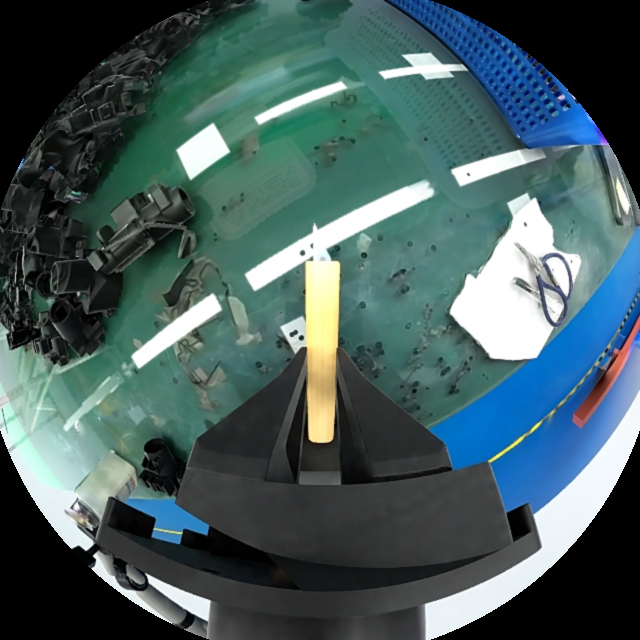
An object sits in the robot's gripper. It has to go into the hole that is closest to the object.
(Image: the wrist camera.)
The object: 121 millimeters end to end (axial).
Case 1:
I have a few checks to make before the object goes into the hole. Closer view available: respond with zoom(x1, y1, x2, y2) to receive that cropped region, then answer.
zoom(270, 360, 370, 460)
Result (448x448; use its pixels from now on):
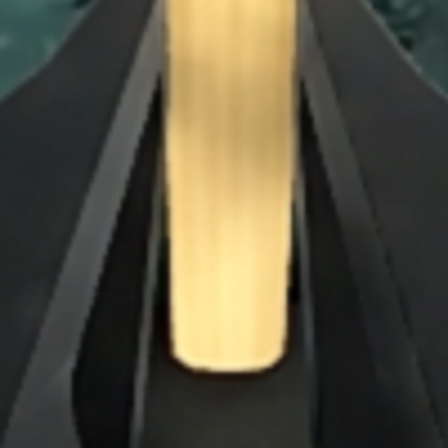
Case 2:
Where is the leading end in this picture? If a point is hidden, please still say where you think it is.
[228, 358]
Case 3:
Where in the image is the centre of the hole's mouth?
[228, 353]
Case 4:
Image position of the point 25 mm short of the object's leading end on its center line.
[229, 217]
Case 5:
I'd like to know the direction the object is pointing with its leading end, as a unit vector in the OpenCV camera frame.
[-0.01, 0.96, 0.26]
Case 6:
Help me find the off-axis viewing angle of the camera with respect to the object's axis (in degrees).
45
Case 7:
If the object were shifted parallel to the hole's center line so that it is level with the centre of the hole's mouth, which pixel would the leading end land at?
[228, 367]
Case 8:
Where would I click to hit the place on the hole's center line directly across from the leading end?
[228, 344]
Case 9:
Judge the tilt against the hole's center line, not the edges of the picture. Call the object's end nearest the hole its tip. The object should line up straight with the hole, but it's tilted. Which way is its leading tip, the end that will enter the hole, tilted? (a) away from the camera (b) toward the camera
b
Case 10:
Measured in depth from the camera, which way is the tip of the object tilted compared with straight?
Toward the camera
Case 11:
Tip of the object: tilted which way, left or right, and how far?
2° to the left
